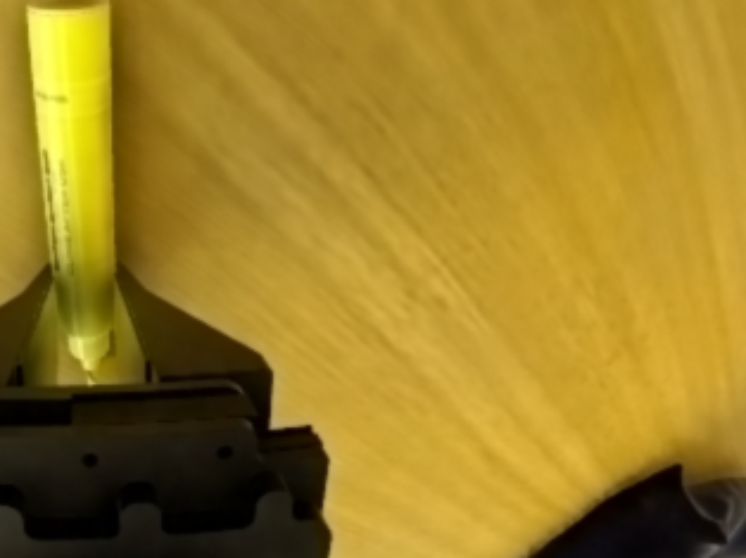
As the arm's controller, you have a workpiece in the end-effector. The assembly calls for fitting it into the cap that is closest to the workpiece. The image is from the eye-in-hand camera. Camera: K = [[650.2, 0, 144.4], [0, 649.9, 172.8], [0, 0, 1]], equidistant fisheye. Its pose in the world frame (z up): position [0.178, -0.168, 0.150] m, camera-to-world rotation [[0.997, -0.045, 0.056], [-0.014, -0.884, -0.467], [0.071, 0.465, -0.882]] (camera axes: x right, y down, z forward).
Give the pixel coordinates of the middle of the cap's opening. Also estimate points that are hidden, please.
(112, 369)

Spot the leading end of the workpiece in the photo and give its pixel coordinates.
(91, 369)

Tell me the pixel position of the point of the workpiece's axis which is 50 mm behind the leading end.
(80, 229)

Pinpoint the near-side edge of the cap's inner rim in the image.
(114, 384)

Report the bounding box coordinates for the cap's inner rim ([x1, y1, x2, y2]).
[92, 355, 133, 384]

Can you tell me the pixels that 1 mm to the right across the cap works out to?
3.3

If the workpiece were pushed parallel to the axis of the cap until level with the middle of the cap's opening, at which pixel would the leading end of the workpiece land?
(91, 370)

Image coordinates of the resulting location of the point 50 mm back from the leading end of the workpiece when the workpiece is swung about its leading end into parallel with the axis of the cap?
(79, 230)

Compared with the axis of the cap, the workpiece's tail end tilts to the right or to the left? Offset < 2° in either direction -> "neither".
neither

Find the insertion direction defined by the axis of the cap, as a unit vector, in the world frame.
[0.00, -1.00, 0.00]

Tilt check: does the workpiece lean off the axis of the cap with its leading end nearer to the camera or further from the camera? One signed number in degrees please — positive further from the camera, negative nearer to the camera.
-1

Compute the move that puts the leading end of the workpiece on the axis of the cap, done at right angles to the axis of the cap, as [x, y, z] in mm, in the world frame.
[6.4, 0.0, -0.1]

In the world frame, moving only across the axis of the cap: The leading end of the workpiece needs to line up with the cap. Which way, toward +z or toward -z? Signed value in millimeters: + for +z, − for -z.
0

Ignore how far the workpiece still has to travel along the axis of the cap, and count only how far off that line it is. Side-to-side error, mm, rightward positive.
-6 mm

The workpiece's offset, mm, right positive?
-6 mm

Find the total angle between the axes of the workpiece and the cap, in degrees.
1°
